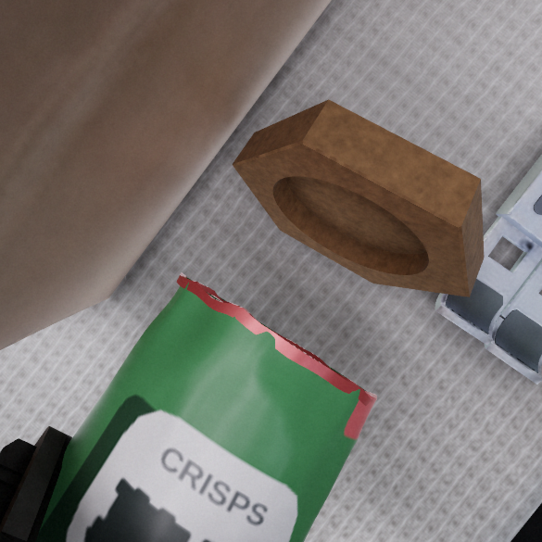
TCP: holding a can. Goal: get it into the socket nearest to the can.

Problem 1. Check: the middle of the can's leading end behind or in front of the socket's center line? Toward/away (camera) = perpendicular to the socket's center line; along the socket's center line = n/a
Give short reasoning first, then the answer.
Leading end at [277, 328], socket at [345, 229]
Gap along the axis ≈ 51.0 mm
Pushed straight in, it lands at [351, 193]
Its miss has a component of 33.7 px toward the viewer
Scale that way ≈ 1.05 px/mm
Offset = 33.7 / 1.05 = 32.1 mm
Answer: In front
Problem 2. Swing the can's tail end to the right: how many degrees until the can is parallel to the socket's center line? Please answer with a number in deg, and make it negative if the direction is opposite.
2
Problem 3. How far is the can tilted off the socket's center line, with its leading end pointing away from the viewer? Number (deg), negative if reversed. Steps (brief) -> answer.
Leading end at [277, 328]
50 mm back along its center line: [180, 497]
If it were straight, that would be at [180, 506]
The difference has a component of 6.4 px away from the viewer
At about 1.17 px/mm, that's 6.4 / 1.17 = 5.5 mm
Its tail end leans asin(5.5 / 50) = 6° that way, so its leading end points toward the viewer
Answer: -6
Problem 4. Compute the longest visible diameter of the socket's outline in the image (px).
173 px
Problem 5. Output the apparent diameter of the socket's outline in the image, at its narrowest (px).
63 px
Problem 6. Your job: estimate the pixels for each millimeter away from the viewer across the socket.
0.9
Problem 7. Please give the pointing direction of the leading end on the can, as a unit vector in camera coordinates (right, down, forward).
[0.52, -0.81, 0.27]
